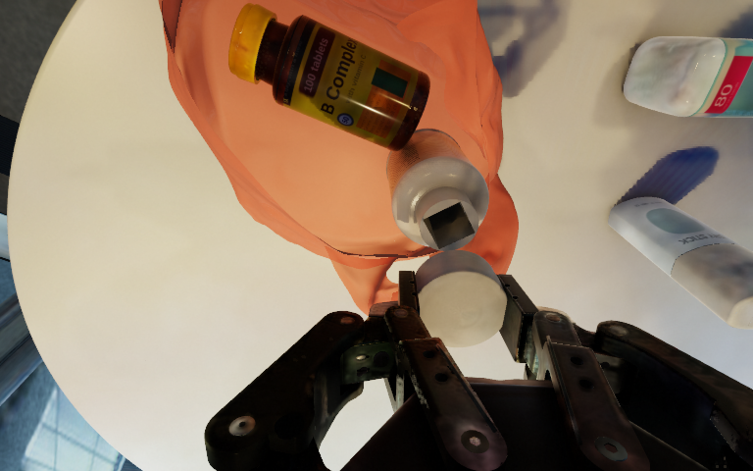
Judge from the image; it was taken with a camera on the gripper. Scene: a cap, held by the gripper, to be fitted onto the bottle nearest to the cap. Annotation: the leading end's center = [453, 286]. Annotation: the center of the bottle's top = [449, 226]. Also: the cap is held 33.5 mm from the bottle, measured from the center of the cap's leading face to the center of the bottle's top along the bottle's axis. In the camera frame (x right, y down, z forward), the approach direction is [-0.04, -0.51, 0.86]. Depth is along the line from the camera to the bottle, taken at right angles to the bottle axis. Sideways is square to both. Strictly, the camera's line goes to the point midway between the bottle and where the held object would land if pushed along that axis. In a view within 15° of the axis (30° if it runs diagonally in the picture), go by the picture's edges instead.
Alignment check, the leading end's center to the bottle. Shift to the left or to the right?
Right

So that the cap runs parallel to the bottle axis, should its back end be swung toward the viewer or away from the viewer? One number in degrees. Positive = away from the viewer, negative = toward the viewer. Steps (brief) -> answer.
If it were straight, the cap would be seen about 41° from end-on
It's seen about 34° from end-on
Its back end leans 41 - 34 = 7° toward the viewer, so its leading end points away from the viewer
So: 7

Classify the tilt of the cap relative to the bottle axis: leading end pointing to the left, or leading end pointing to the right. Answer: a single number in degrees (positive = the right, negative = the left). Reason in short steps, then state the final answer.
Leading end at [453, 286]
10 mm back along its center line: [457, 299]
If it were straight, that would be at [458, 300]
The difference has a component of 1.1 px to the left
At about 2.31 px/mm, that's 1.1 / 2.31 = 0.5 mm
Its back end leans asin(0.5 / 10) = 3° that way, so its leading end points to the right
So: 3

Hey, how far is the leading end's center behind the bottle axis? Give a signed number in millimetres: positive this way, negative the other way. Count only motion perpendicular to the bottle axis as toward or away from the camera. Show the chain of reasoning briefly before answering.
Leading end at [453, 286], bottle at [449, 226]
Gap along the axis ≈ 33.5 mm
Pushed straight on, it lands at [440, 247]
Its miss has a component of 16.7 px away from the viewer
Scale that way ≈ 1.57 px/mm
Offset = 16.7 / 1.57 = 10.6 mm
So: 10.6
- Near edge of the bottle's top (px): [440, 201]
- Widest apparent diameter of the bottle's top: 60 px
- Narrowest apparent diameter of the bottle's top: 50 px
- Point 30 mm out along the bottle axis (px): [463, 258]
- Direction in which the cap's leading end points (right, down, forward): [0.05, -0.43, 0.90]
